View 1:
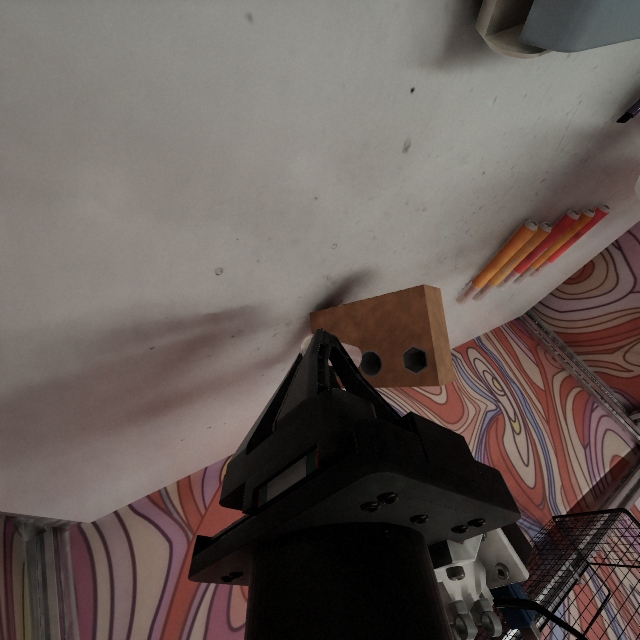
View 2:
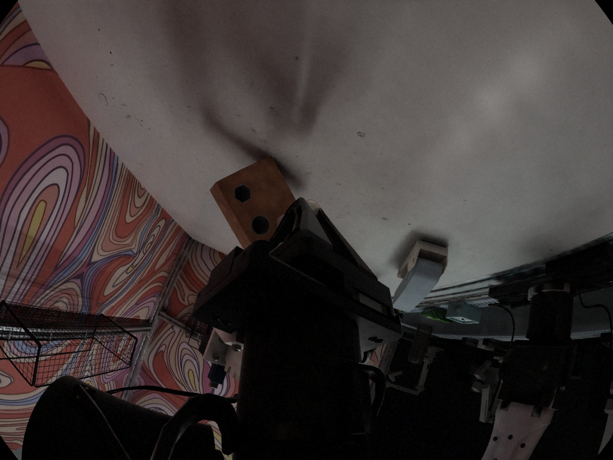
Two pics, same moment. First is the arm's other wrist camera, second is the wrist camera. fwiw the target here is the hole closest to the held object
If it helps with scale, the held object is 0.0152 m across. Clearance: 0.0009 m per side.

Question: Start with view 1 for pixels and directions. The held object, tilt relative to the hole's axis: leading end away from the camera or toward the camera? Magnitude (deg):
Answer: toward, 5°
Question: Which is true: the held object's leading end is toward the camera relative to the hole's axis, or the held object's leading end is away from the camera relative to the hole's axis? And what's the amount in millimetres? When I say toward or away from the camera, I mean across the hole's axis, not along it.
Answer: toward, 7.4 mm
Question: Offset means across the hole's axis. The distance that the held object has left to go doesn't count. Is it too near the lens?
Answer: Yes
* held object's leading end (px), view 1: (352, 358)
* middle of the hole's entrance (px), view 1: (370, 363)
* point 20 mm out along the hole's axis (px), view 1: (354, 366)
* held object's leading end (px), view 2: (284, 224)
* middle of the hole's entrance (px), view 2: (260, 225)
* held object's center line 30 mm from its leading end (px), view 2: (308, 211)
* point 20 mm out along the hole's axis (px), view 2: (269, 222)
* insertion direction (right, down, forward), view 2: [-0.54, 0.10, 0.84]
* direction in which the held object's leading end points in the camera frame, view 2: [-0.65, 0.31, 0.70]
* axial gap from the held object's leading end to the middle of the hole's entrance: 31.0 mm
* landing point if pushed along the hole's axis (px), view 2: (269, 228)
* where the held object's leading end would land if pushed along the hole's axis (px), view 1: (378, 355)
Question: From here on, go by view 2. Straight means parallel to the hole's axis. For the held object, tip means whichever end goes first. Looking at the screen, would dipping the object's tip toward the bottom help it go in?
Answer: No
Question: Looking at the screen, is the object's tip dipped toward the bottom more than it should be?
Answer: Yes
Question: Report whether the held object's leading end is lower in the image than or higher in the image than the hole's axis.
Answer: lower
